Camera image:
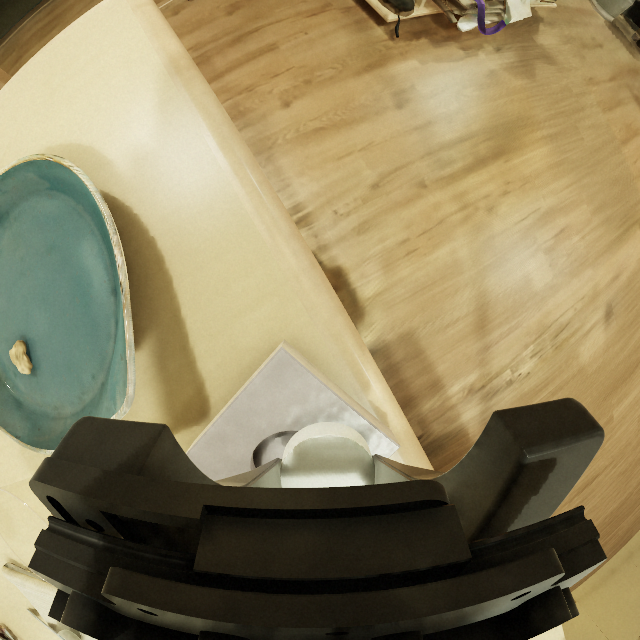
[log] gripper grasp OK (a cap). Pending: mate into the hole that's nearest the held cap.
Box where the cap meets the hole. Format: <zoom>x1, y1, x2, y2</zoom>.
<zoom>230, 330, 480, 580</zoom>
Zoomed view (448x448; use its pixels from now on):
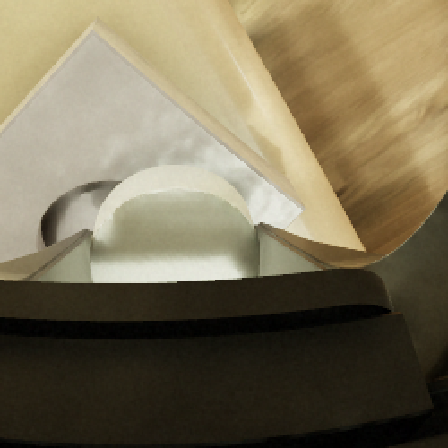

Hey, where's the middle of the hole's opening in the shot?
(113, 248)

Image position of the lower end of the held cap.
(174, 236)

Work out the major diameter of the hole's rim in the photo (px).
156

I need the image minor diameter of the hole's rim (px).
127

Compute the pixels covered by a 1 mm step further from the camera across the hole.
2.8

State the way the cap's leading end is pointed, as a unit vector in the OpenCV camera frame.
[-0.01, -0.03, 1.00]

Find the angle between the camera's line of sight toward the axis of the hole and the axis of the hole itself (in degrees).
32.5

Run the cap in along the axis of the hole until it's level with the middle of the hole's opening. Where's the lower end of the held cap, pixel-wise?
(172, 222)

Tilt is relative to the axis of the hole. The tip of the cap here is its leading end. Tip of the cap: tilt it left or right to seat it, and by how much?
Left by 2.0°

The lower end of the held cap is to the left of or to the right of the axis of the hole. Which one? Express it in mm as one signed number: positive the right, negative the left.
17

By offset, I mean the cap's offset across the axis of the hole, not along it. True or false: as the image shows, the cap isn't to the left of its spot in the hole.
True

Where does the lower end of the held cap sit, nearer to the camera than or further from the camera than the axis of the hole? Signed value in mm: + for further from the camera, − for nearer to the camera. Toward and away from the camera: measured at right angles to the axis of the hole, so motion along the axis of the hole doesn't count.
-9

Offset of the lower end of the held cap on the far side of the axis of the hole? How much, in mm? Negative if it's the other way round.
-9

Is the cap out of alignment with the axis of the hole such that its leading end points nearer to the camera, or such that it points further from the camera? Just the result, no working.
Further
